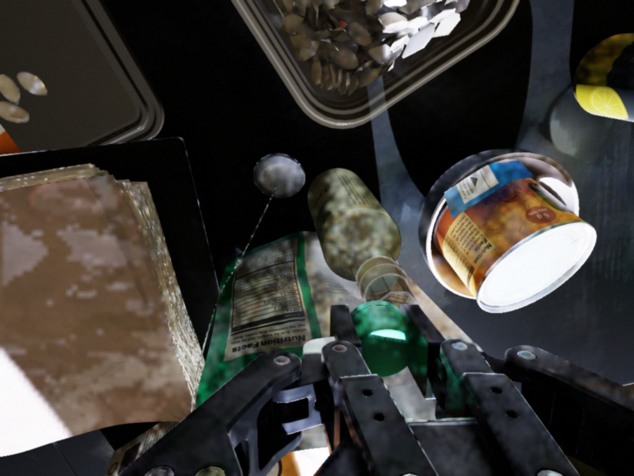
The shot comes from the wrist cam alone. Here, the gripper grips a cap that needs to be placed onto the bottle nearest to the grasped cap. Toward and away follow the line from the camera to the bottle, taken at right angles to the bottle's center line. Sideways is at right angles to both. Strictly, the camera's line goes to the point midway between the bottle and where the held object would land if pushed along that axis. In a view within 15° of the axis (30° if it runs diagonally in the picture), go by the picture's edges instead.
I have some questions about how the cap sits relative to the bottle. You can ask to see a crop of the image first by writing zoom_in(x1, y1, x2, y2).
zoom_in(290, 260, 440, 410)
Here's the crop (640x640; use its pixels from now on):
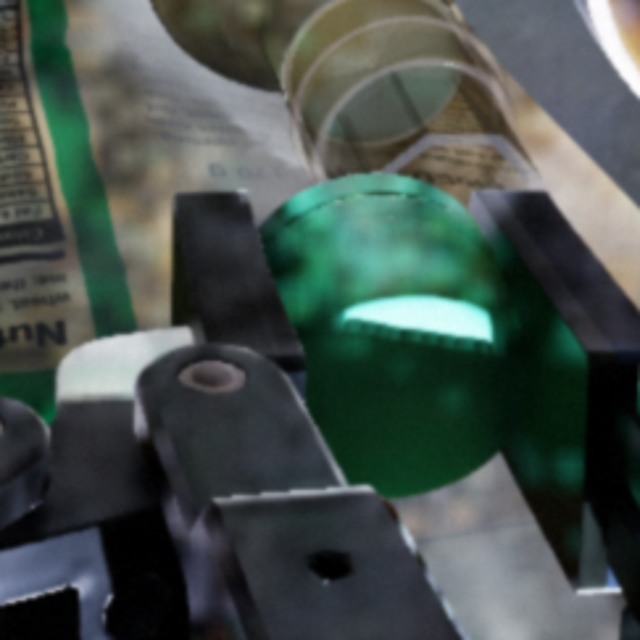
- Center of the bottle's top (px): [449, 212]
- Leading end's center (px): [362, 277]
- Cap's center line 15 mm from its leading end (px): [392, 380]
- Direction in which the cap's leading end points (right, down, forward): [-0.05, -0.43, 0.90]
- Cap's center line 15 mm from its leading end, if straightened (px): [405, 379]
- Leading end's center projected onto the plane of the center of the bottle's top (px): [334, 209]
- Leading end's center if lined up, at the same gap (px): [484, 279]

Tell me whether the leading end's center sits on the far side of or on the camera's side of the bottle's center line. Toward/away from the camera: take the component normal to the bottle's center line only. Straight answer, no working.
Camera's side

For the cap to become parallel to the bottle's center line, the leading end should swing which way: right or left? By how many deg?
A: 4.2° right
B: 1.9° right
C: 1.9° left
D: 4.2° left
D

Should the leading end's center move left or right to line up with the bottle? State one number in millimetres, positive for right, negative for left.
10.9

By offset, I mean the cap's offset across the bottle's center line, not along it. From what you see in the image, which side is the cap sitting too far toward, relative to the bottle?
The left
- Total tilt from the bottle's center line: 4.5°
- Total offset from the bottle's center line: 12.7 mm
